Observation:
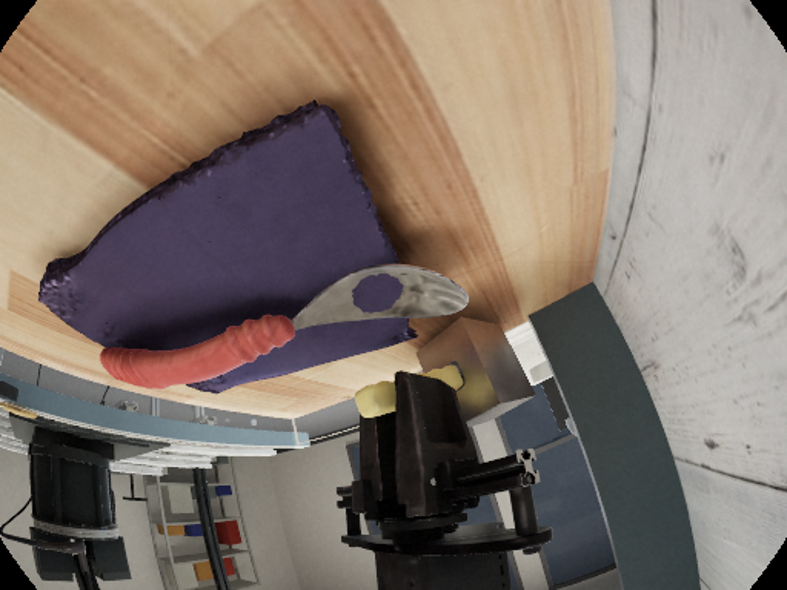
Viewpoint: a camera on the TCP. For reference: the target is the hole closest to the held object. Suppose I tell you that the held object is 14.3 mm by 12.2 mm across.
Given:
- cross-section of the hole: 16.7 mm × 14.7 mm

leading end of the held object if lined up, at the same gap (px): (447, 379)
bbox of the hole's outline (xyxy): [435, 361, 465, 397]
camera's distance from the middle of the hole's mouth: 16.0 cm
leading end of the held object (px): (451, 379)
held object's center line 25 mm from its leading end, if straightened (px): (416, 381)
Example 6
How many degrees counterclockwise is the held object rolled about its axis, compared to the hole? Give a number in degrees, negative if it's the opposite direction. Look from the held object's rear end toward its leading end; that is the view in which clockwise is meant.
-2
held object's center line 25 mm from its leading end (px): (417, 388)
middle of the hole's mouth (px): (450, 379)
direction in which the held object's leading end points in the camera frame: [0.72, 0.04, 0.69]
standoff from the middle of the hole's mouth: 1.7 mm
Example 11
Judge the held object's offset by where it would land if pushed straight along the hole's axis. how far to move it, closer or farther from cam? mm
farther, 2.4 mm
